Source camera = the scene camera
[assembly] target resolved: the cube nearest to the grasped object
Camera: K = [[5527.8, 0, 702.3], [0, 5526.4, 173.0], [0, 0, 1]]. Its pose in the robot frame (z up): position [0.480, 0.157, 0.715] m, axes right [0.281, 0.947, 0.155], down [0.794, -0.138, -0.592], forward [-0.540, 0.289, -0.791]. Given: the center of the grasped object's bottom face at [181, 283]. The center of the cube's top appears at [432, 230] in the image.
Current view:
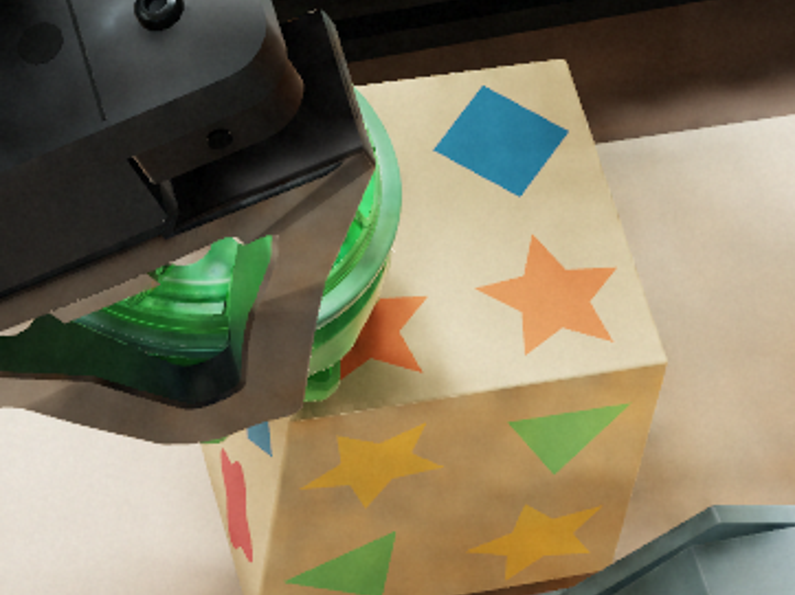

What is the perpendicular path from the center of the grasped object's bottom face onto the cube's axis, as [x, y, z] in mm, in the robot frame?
[-2.7, 33.4, 0.0]
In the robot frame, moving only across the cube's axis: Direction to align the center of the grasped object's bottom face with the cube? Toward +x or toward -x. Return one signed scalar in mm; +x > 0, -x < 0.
-2.7
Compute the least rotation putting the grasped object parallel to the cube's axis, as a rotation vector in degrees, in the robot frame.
[-1, 1, 0]
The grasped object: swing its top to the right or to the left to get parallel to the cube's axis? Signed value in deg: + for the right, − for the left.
1
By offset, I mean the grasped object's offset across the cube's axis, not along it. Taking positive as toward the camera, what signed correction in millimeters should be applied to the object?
-14.9 mm
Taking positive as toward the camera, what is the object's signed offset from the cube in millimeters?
+14.9 mm
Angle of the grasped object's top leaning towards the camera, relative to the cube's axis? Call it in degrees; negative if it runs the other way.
-1
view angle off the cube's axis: 37 degrees
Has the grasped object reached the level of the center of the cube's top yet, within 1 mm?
yes
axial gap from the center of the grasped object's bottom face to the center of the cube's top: 0.5 mm
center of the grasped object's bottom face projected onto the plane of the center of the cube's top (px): [181, 285]
